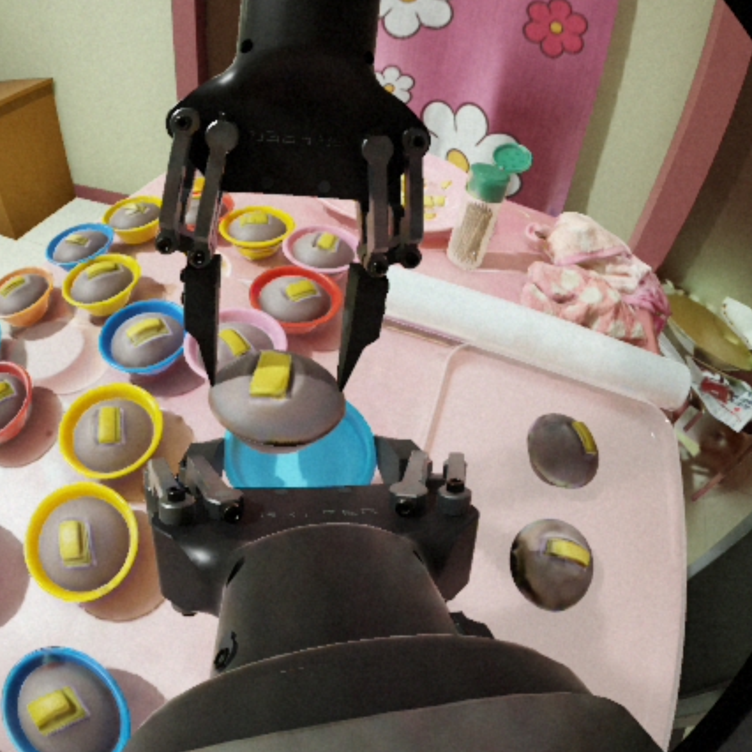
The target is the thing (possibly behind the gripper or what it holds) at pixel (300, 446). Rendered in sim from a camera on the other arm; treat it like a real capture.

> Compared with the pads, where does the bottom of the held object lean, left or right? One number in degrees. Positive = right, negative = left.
0
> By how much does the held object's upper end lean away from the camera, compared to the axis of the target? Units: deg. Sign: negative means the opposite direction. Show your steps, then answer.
If it were straight, the held object would be seen about 33° from end-on
It's seen about 46° from end-on
Its upper end leans 46 - 33 = 13° away from the camera, so its bottom points toward the camera
Answer: 13
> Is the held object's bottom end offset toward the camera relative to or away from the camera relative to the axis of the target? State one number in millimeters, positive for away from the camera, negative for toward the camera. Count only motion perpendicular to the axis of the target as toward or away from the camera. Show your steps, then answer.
Bottom at [275, 423], target at [300, 446]
Gap along the axis ≈ 9.3 mm
Pushed straight in, it lands at [275, 433]
Its miss has a component of 12.2 px away from the camera
Scale that way ≈ 1.74 px/mm
Offset = 12.2 / 1.74 = 7.0 mm
Answer: 7.0
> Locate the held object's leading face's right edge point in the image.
[319, 426]
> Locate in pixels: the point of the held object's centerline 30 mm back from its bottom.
[279, 374]
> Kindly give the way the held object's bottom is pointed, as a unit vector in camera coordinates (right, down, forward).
[-0.09, 0.83, 0.55]
